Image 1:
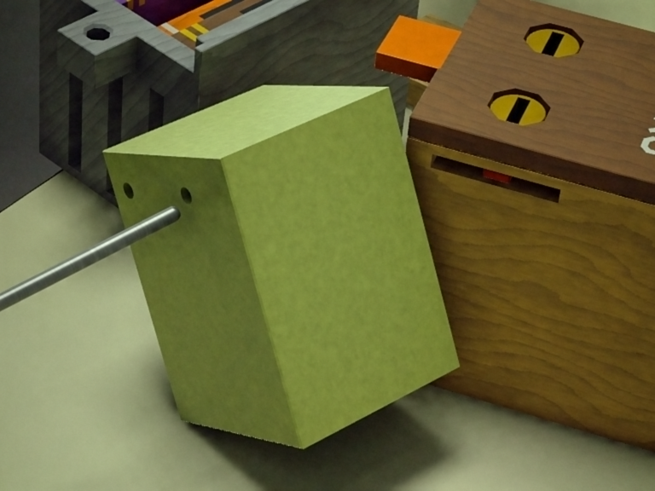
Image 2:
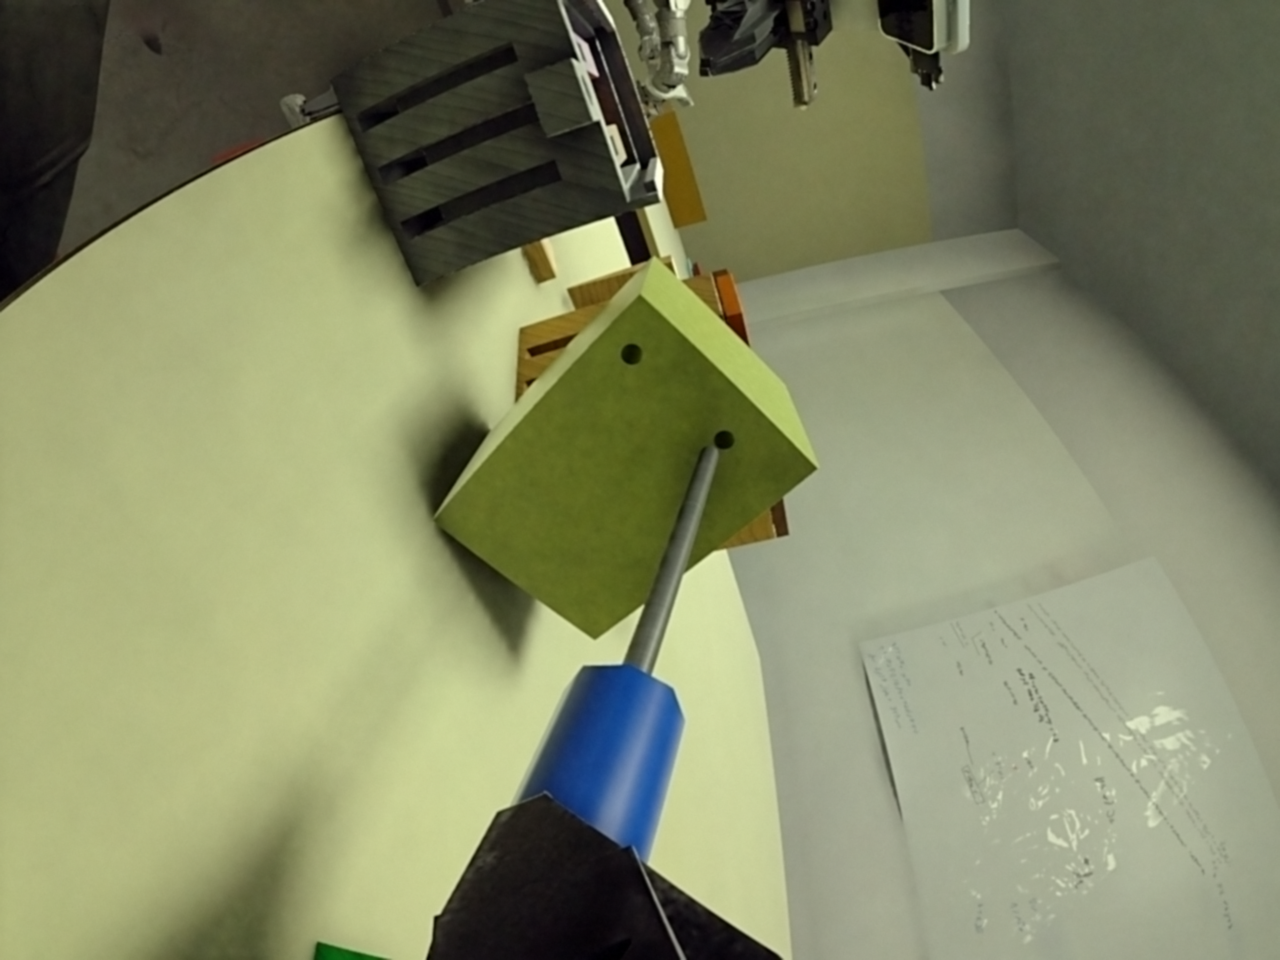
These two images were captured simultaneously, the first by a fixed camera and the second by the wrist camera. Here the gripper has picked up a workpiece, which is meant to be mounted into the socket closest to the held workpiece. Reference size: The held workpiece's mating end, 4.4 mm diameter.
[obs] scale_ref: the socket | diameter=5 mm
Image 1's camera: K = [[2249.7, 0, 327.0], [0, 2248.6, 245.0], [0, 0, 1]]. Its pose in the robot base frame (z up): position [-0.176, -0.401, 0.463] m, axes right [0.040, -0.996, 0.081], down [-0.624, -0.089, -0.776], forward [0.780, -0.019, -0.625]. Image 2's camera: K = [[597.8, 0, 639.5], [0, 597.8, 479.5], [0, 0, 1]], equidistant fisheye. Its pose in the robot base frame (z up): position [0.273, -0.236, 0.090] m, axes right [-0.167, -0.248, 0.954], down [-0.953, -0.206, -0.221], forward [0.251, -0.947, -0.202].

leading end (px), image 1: (179, 211)
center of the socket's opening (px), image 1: (186, 195)
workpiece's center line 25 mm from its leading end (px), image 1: (102, 250)
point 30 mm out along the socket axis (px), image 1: (97, 234)
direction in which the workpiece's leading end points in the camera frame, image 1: [0.81, -0.43, 0.40]
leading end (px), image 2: (710, 451)
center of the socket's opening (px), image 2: (724, 440)
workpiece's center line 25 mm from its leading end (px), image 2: (693, 503)
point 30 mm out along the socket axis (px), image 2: (732, 506)
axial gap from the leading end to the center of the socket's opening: 2.7 mm
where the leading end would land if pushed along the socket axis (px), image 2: (709, 446)
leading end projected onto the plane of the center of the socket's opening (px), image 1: (187, 207)

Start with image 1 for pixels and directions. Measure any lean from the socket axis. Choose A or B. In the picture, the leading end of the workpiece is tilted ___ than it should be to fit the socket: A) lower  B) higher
B

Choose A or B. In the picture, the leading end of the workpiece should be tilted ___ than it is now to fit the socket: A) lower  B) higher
A

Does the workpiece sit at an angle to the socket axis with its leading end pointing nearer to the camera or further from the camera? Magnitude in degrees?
9 degrees nearer

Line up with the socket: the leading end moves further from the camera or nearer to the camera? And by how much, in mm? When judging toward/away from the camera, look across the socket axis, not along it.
2.1 mm nearer

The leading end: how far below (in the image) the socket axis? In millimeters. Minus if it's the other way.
3.1

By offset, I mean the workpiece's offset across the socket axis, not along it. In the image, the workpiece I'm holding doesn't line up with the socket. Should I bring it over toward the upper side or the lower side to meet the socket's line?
upper

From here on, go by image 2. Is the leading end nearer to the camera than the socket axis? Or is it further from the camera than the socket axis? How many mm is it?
1.2 mm further

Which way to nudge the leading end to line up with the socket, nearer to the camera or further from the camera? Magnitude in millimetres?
1.2 mm nearer
